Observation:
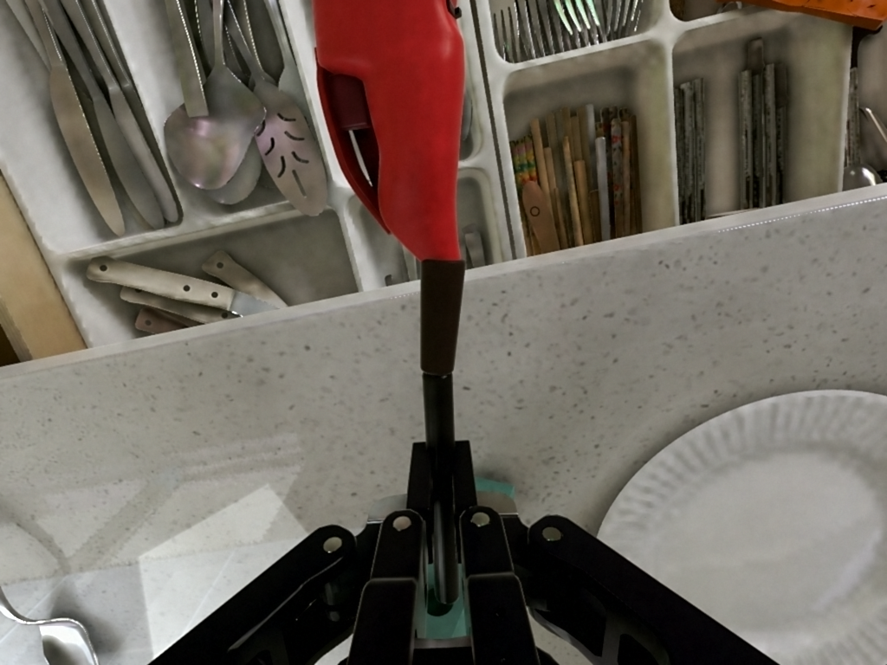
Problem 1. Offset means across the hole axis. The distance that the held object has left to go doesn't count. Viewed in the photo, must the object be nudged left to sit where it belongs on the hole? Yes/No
Yes
